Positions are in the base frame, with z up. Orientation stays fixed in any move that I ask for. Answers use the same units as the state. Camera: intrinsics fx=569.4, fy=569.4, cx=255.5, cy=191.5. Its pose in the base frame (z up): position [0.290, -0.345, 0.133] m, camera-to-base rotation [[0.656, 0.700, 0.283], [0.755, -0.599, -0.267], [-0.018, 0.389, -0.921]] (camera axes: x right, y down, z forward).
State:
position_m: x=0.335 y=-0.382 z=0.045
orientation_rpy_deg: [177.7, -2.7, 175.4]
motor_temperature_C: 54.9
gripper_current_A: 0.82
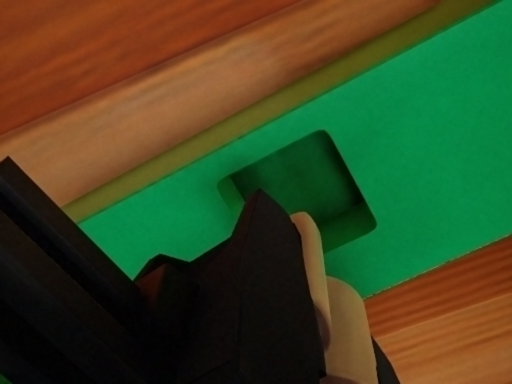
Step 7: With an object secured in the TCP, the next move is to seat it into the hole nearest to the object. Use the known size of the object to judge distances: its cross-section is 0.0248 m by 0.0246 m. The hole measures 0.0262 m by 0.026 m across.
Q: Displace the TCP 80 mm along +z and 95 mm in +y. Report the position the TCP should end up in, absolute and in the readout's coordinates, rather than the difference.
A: x=0.335 y=-0.287 z=0.125
